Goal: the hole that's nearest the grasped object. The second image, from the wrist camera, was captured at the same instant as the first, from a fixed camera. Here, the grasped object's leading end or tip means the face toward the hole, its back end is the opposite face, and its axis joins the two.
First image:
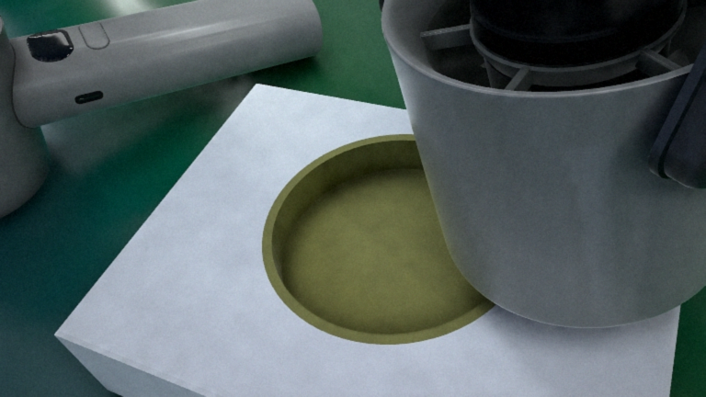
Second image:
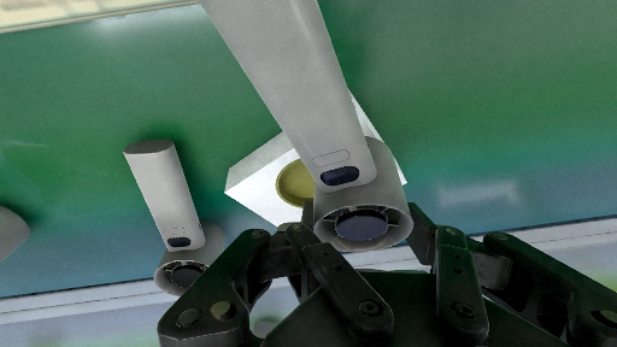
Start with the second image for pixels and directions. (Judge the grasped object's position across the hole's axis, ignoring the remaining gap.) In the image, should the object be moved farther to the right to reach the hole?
No
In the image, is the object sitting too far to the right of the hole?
Yes
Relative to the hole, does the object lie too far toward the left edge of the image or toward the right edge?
It lies too far toward the right edge.
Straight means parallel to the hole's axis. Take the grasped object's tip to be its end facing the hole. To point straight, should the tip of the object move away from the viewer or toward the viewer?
away
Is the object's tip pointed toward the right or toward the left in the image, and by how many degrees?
Toward the right, 7°
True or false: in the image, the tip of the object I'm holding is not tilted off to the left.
True
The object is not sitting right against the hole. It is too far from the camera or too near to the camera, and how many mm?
Too near to the camera, by 22.5 mm.
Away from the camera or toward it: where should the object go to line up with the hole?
Away from it
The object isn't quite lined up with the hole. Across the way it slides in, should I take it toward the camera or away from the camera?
away
